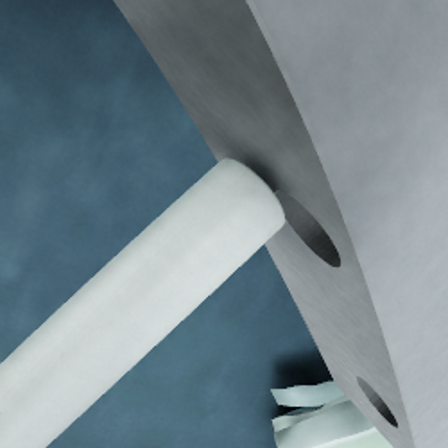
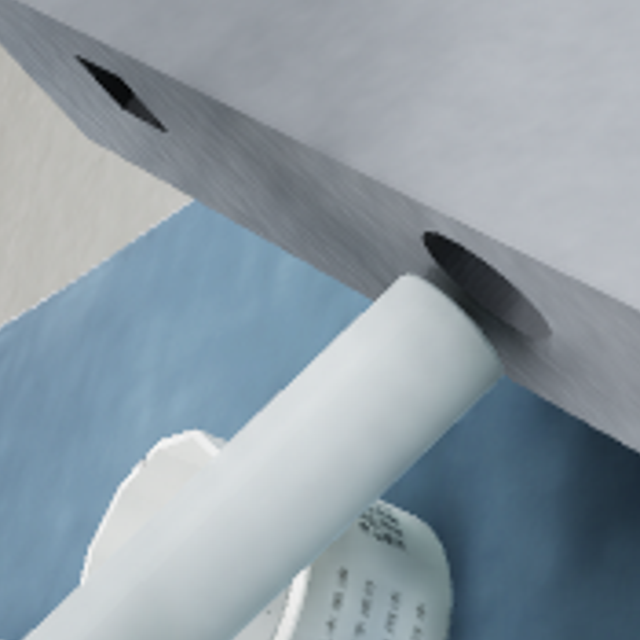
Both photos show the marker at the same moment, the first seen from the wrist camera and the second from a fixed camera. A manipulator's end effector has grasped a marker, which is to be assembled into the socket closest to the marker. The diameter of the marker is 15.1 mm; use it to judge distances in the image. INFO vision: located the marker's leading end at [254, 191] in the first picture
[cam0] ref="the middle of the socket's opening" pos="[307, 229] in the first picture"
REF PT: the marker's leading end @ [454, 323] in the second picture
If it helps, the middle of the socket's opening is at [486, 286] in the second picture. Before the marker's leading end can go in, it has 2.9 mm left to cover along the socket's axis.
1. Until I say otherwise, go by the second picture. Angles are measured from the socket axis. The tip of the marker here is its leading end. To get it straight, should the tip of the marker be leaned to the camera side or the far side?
Lean it 2° to the camera side.
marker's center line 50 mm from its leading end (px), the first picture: [38, 391]
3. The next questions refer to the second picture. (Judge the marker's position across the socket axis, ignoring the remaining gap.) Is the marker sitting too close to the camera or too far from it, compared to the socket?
Too far
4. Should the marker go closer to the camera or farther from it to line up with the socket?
Closer
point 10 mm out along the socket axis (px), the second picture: [424, 362]
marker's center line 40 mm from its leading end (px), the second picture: [184, 585]
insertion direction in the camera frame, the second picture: [0.64, -0.77, 0.06]
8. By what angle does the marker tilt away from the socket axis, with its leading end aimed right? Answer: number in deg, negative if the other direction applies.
7
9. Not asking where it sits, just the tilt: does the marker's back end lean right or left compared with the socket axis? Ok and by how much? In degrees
left, 7 deg
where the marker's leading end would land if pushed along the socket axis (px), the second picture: [471, 303]
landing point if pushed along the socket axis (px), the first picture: [266, 180]
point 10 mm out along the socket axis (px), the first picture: [264, 265]
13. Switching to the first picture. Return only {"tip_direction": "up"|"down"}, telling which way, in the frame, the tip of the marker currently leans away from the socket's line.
{"tip_direction": "up"}
